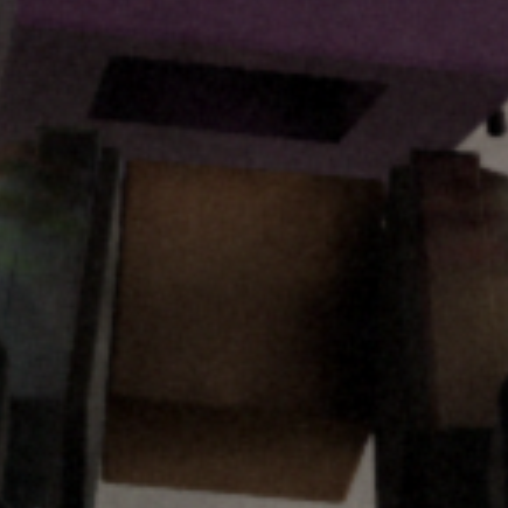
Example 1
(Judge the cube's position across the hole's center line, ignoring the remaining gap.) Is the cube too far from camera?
Yes
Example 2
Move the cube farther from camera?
No
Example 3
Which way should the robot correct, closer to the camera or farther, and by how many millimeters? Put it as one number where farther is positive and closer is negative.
-3.6 mm
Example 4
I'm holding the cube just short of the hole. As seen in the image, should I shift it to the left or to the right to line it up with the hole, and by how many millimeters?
To the left, 1.8 mm
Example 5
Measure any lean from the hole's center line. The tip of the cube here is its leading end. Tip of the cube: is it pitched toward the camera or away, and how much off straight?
Away, 13.5°
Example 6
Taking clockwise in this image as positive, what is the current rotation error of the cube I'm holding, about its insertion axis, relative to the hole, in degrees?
-5.0°
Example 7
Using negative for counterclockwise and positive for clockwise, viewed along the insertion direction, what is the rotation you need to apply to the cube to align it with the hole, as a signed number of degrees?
+5.0°
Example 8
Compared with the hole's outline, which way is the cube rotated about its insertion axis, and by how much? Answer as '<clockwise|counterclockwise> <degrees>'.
counterclockwise 5.0
